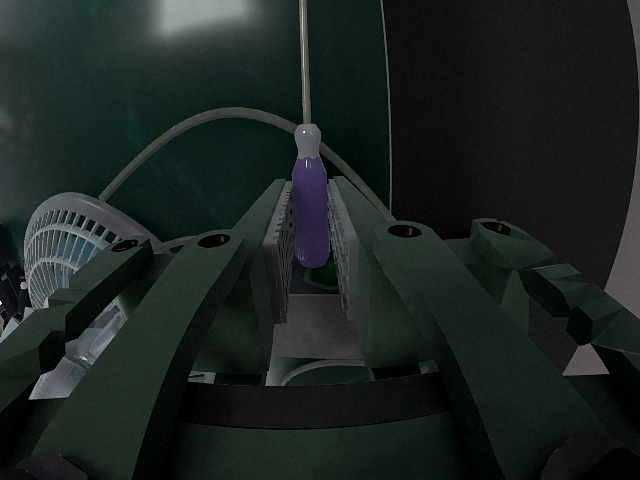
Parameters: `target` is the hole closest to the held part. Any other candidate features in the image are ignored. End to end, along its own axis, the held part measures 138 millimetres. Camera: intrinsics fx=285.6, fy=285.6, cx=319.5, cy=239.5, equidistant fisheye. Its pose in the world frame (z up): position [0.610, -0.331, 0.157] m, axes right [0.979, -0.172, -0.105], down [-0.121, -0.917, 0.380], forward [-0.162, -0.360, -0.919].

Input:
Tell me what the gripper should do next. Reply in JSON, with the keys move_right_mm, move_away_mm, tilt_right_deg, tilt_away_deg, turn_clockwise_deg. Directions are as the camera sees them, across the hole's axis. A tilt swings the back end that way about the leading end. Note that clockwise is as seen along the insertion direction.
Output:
{"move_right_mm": 8.4, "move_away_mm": -8.5, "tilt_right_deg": -1, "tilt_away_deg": -6, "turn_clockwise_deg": 0}
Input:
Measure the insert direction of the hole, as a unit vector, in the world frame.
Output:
[-0.12, -0.99, 0.00]
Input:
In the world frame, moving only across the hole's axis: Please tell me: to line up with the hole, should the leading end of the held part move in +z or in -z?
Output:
+z
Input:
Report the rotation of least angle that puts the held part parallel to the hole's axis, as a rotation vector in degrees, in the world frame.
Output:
[6, -1, 0]
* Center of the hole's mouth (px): (333, 273)
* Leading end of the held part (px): (313, 263)
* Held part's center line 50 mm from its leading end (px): (308, 152)
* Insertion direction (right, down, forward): [0.05, 0.92, 0.38]
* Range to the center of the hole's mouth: 12.4 cm
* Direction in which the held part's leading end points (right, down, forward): [0.04, 0.96, 0.28]
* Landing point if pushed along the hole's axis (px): (313, 265)
